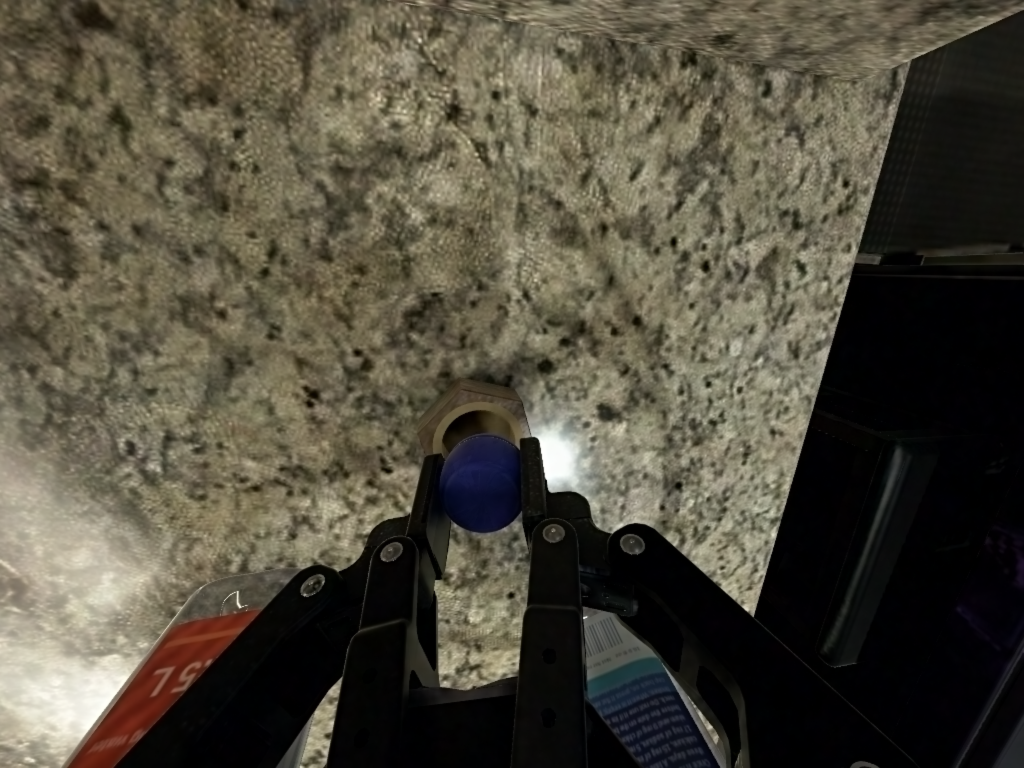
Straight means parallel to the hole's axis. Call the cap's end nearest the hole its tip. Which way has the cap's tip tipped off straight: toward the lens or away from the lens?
Away from the lens, by 3.6°.
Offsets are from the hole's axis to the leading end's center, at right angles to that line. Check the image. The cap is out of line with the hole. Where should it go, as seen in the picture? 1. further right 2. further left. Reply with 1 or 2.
2
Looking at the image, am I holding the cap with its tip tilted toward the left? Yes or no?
No
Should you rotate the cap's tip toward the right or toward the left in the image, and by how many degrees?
Toward the left, 9.8°
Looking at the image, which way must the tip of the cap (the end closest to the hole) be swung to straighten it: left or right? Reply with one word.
left
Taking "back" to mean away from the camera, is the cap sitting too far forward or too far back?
too far forward
